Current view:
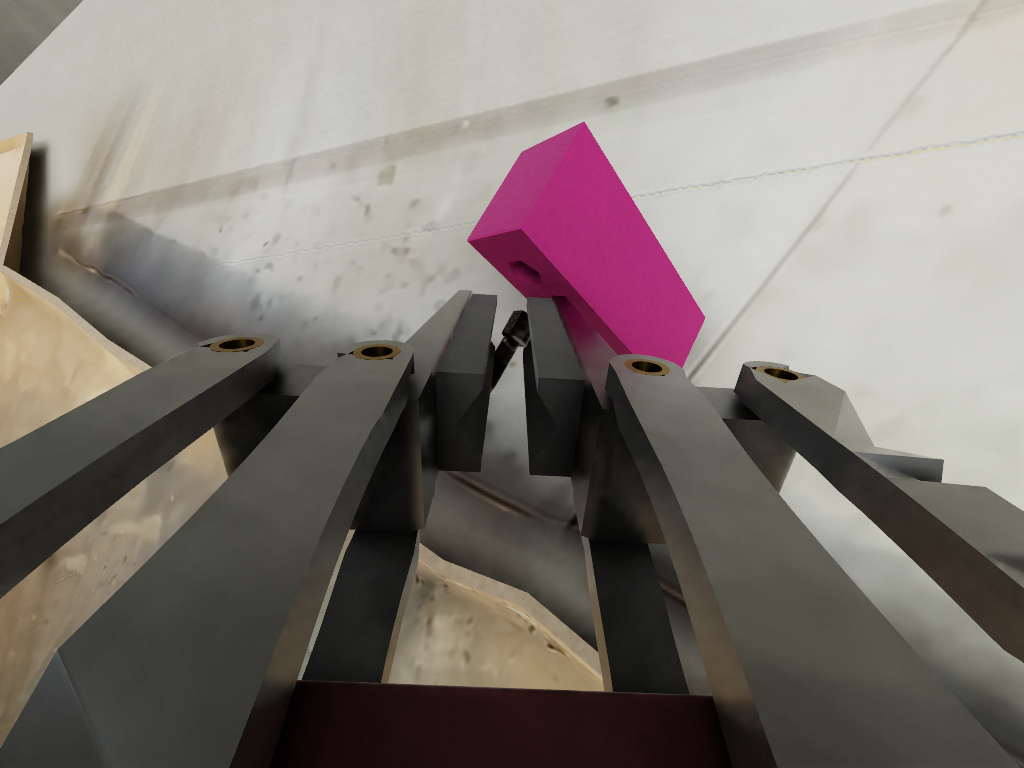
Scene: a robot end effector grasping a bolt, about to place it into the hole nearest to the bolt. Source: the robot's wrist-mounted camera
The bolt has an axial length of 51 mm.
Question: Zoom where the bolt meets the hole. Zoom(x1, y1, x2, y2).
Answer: zoom(440, 240, 640, 440)
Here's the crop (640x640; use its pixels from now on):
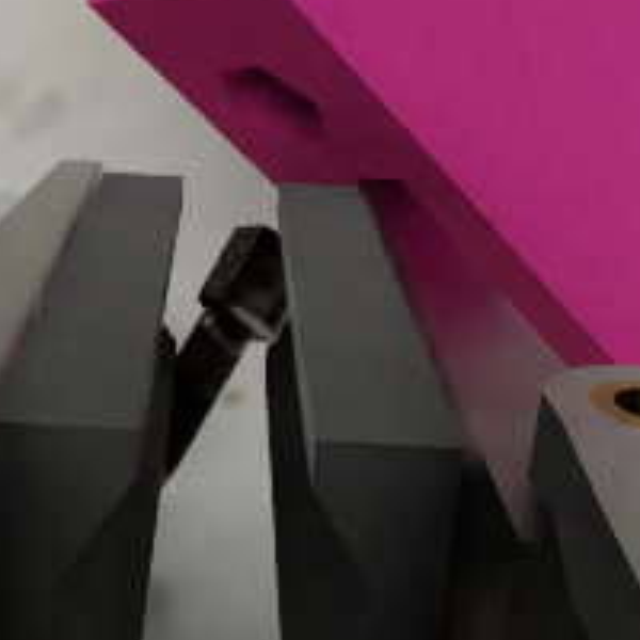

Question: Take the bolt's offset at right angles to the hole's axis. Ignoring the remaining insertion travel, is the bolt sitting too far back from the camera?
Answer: Yes.

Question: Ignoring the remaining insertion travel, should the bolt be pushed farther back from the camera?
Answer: No.

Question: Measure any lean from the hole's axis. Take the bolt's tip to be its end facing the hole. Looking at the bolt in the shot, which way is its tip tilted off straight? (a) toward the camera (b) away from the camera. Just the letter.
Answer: b
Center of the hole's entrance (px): [274, 106]
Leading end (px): [275, 248]
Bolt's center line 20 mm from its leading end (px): [180, 419]
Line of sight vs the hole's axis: 65°
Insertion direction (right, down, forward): [0.47, -0.86, 0.18]
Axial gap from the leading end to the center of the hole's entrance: 12.2 mm
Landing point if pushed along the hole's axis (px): [332, 147]
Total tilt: 3°
